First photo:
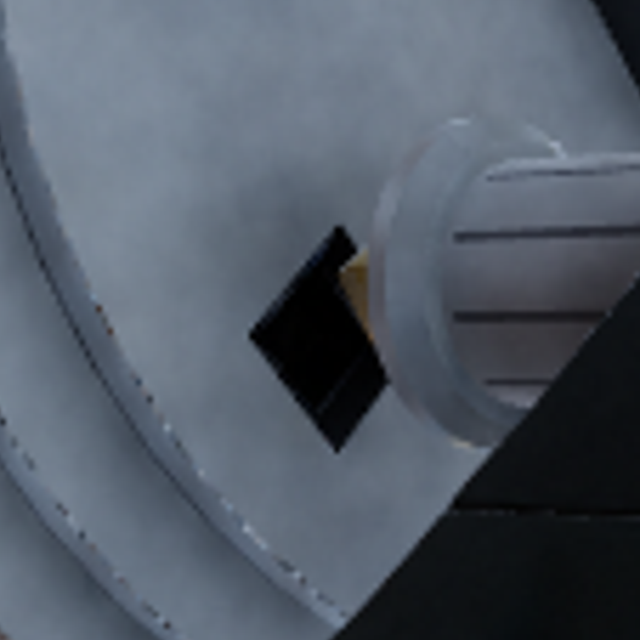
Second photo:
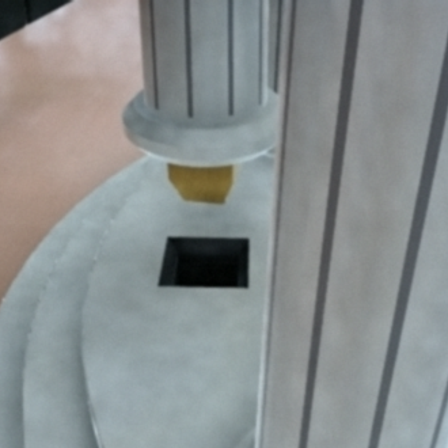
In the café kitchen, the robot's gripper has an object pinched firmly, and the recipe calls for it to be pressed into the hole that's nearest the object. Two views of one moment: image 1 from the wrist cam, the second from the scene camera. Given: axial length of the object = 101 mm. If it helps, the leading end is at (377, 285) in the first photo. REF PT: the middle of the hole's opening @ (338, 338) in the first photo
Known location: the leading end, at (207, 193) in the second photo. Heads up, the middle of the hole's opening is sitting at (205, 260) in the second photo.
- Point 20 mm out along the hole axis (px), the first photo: (498, 342)
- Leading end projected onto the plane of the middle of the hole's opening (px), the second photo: (208, 240)

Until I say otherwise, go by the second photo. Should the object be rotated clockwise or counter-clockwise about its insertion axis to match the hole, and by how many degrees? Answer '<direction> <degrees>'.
counter-clockwise 9

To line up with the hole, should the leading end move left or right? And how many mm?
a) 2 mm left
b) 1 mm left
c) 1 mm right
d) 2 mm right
b

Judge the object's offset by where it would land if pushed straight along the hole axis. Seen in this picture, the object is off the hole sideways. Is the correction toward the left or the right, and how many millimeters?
Toward the left, 1 mm

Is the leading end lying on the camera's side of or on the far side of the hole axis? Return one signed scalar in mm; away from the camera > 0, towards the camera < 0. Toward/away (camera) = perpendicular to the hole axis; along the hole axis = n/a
+6

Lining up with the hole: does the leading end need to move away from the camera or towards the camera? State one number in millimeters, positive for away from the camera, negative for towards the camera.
-6
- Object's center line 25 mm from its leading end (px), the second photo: (204, 48)
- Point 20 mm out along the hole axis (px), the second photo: (202, 157)
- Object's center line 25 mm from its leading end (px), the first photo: (604, 281)
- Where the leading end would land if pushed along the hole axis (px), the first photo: (302, 284)
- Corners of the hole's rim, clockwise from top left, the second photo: (169, 237), (247, 239), (245, 286), (160, 284)
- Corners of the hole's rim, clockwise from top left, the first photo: (340, 229), (415, 340), (337, 447), (253, 335)

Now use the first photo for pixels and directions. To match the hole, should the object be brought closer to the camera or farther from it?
Farther

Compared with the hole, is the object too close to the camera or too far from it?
Too close

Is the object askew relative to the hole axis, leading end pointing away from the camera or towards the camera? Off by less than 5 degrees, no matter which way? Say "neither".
neither
